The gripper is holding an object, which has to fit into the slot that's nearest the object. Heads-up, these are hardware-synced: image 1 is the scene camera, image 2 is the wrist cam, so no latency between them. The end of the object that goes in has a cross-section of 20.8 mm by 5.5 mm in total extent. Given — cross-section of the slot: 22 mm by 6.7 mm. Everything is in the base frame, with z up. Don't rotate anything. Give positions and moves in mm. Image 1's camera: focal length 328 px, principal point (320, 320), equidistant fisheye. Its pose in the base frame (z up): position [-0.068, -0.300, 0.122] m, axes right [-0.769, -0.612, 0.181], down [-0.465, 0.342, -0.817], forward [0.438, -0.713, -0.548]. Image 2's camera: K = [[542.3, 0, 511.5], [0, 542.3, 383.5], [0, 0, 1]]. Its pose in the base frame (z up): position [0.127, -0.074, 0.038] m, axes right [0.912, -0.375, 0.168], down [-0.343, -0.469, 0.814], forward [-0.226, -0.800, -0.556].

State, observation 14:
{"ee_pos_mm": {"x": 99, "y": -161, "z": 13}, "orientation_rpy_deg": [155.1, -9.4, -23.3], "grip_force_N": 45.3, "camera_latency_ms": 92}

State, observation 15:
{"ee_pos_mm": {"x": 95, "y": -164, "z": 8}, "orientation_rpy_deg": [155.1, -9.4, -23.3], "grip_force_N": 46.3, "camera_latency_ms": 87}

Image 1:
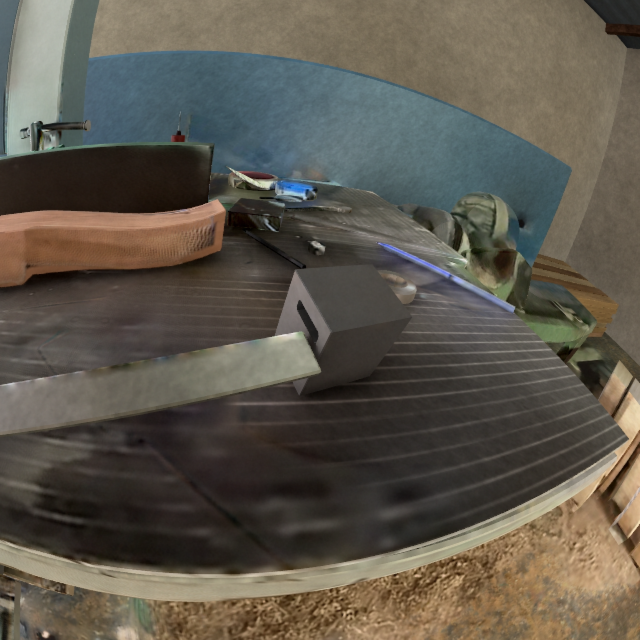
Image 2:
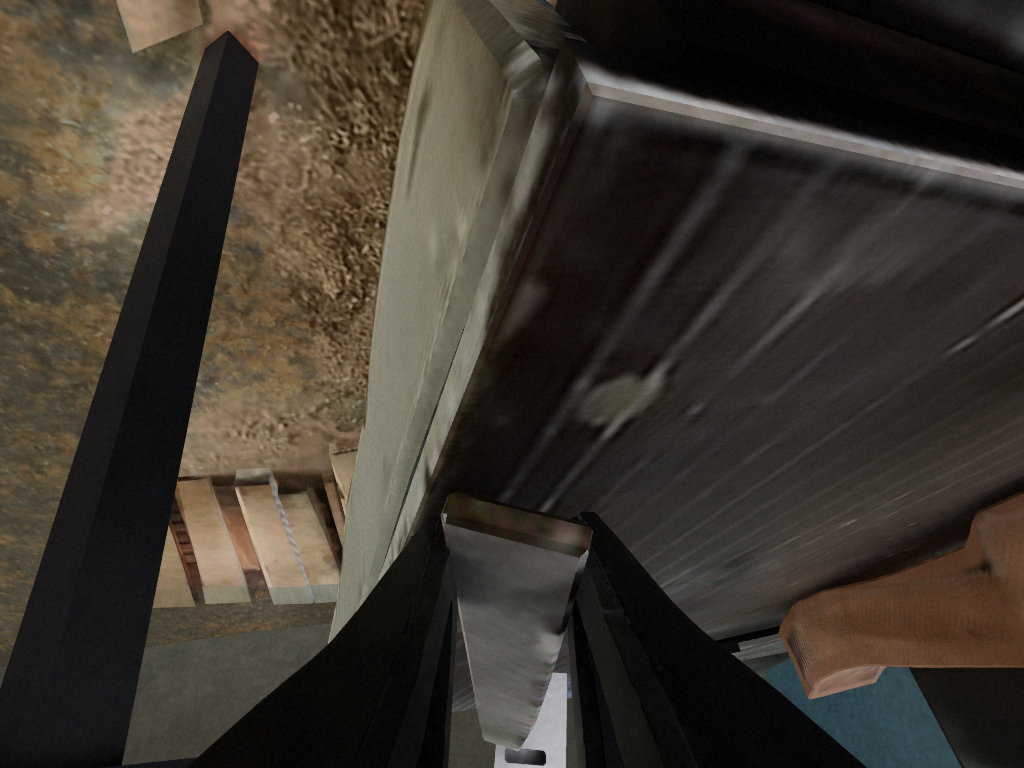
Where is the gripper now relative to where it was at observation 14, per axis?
{"x": -4, "y": -3, "z": -5}
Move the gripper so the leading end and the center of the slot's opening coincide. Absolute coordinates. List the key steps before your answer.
Now at {"x": 95, "y": -164, "z": 8}
Move by {"x": 10, "y": -6, "z": 9}
x: 95 + 10 = 105
y: -164 - 6 = -170
z: 8 + 9 = 17
Answer: {"x": 105, "y": -170, "z": 17}
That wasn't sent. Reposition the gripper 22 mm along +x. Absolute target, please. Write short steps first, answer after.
Now at {"x": 95, "y": -164, "z": 8}
Move by {"x": 22, "y": 0, "z": 0}
x: 95 + 22 = 117
y: -164 + 0 = -164
z: 8 + 0 = 8
Answer: {"x": 117, "y": -164, "z": 8}
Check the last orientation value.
[155.1, -9.4, -23.3]
